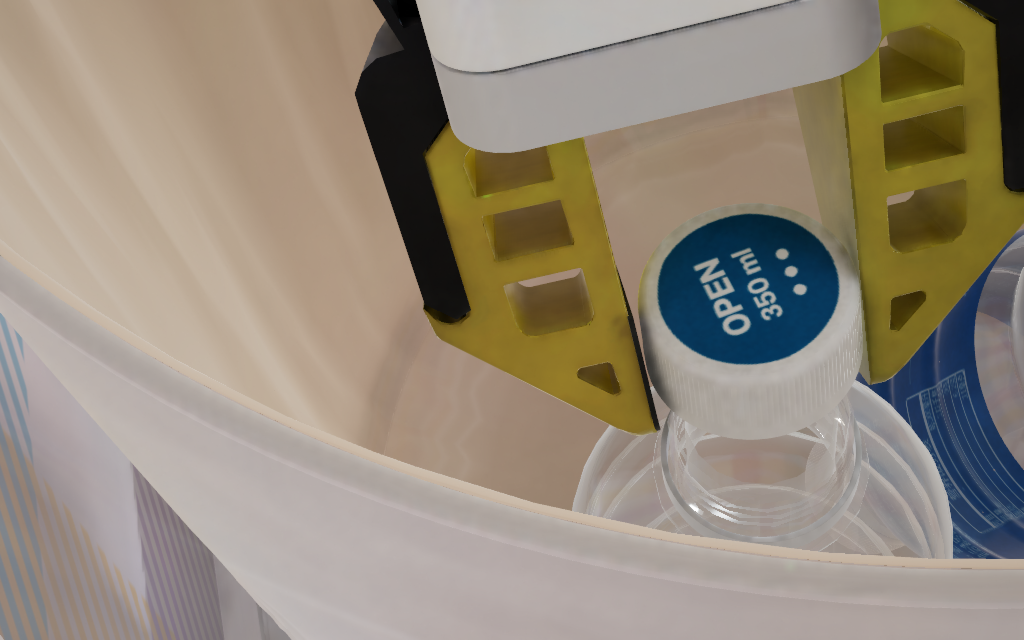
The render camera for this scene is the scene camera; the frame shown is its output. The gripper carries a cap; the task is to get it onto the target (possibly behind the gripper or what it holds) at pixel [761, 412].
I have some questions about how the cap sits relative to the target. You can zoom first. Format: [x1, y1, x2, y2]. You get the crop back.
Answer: [584, 140, 1024, 580]
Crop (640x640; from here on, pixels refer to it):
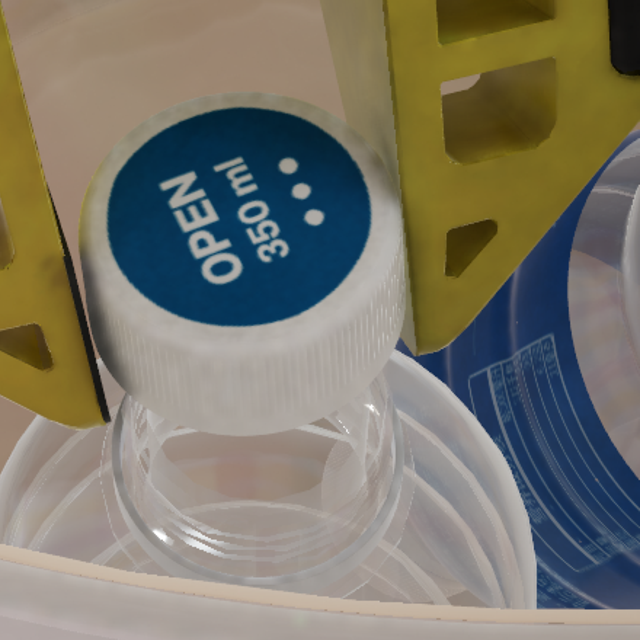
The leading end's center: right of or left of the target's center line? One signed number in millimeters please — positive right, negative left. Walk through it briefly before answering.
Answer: Leading end at (245, 300), target at (257, 396)
Gap along the axis ≈ 13.1 mm
Pushed straight on, it lands at (245, 357)
Its miss has a component of 12.5 px left
Scale that way ≈ 10.05 px/mm
Offset = 12.5 / 10.05 = 1.2 mm
So: -1.2
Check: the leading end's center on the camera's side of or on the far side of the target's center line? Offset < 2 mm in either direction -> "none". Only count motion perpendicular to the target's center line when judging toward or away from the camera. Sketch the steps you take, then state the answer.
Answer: Leading end at (245, 300), target at (257, 396)
Gap along the axis ≈ 13.1 mm
Pushed straight on, it lands at (245, 357)
Its miss has a component of 38.1 px away from the camera
Scale that way ≈ 9.07 px/mm
Offset = 38.1 / 9.07 = 4.2 mm
So: Far side
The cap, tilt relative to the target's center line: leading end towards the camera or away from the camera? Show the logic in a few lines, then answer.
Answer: Leading end at (245, 300)
10 mm back along its center line: (240, 243)
If it were straight, that would be at (246, 252)
The difference has a component of 10.0 px away from the camera
At about 9.49 px/mm, that's 10.0 / 9.49 = 1.1 mm
Its upper end leans asin(1.1 / 10) = 6° that way, so its leading end points towards the camera
So: Towards
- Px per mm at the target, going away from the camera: 9.1
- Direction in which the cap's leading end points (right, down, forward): [0.15, 0.54, 0.82]
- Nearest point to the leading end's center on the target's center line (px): (258, 339)
